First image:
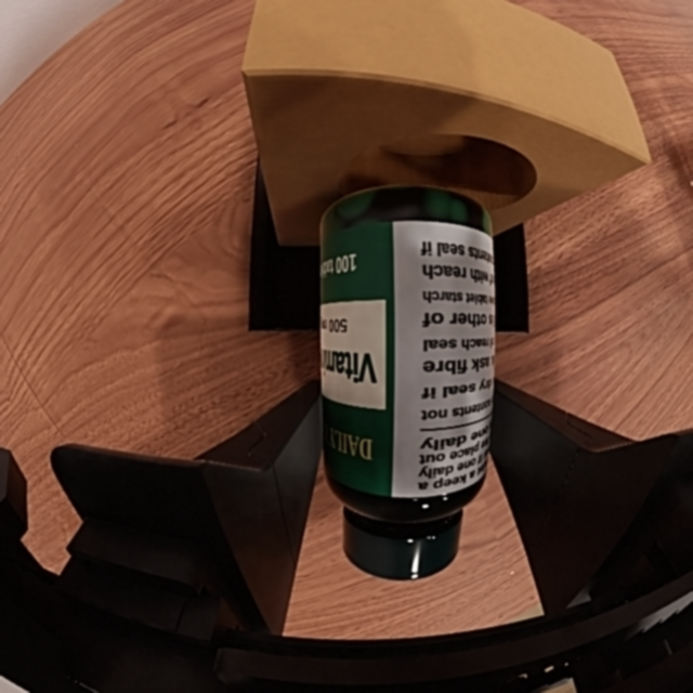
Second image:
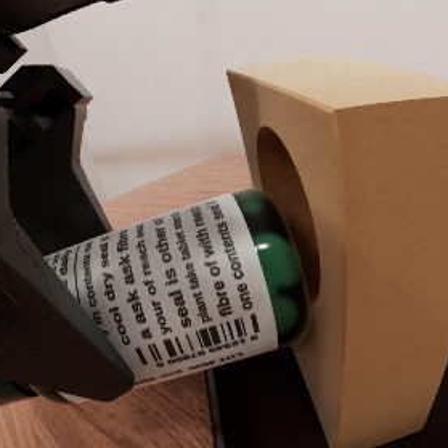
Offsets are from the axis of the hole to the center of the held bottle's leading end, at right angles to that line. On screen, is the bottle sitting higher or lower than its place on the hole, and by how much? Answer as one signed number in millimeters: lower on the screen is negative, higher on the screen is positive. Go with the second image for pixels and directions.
-13 mm
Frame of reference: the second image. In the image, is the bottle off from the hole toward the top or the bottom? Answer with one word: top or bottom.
bottom
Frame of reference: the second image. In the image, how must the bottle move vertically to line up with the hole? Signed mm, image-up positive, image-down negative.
+13 mm
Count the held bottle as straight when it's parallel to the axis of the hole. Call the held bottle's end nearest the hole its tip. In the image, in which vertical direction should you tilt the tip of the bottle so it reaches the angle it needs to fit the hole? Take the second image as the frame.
Down
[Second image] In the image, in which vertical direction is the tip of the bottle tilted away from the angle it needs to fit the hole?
Up
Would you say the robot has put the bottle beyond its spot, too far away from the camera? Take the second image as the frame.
Yes
